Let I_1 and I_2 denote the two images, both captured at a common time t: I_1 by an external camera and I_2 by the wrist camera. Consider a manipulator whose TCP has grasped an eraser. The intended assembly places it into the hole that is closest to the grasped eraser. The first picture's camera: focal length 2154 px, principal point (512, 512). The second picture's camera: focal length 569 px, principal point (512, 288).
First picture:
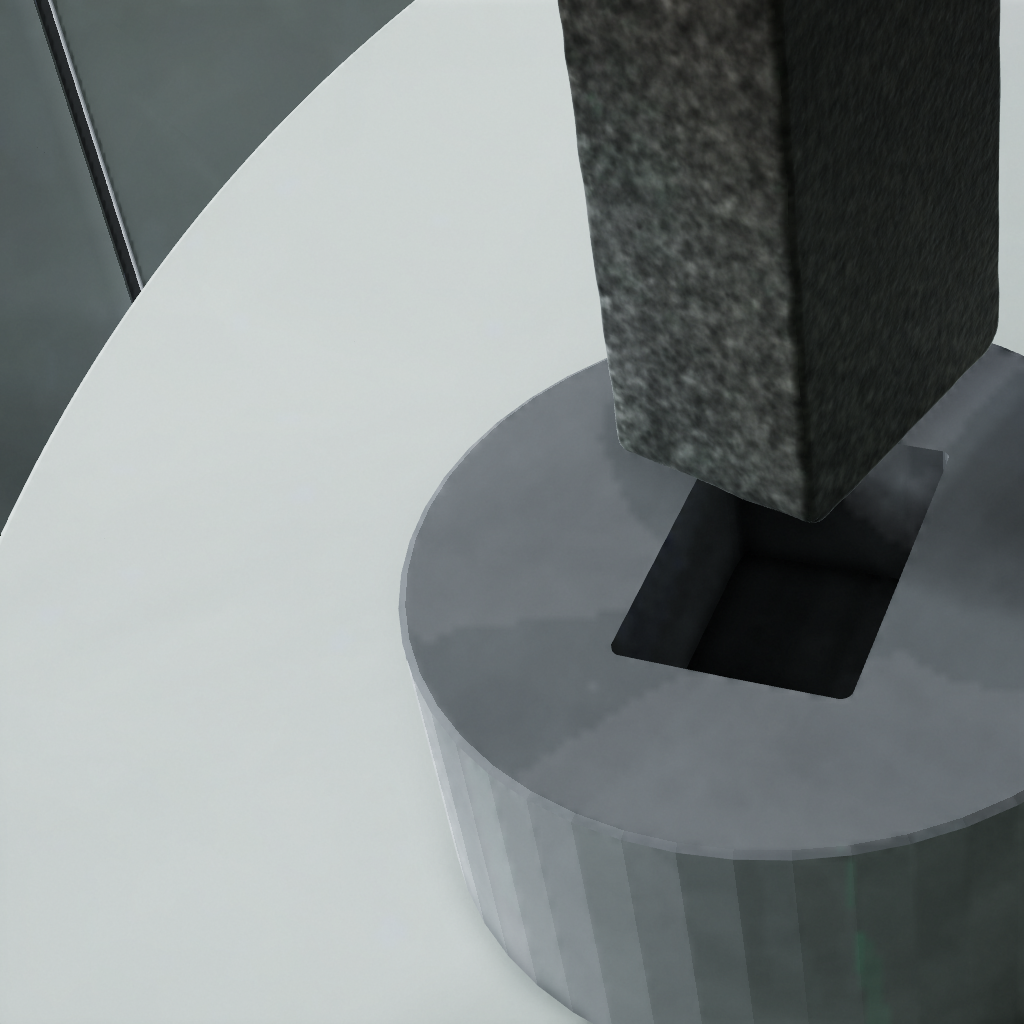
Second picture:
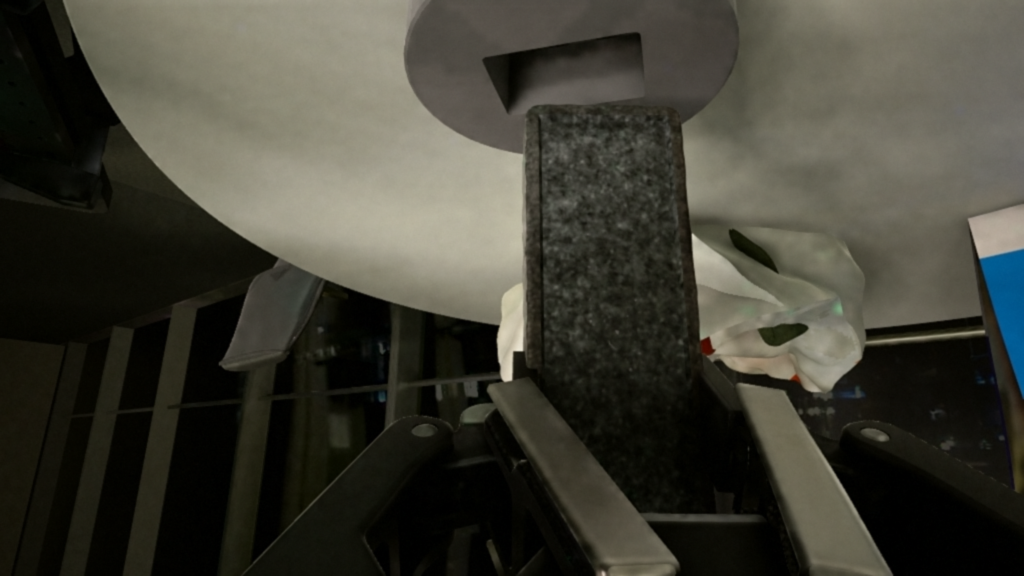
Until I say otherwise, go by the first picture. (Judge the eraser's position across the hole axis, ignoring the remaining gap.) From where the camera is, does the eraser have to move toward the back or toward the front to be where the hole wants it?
front
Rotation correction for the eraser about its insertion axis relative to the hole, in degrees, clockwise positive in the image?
-16
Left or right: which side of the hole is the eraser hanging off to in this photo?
right
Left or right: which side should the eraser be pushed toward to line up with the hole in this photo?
left
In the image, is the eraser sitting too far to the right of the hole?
Yes
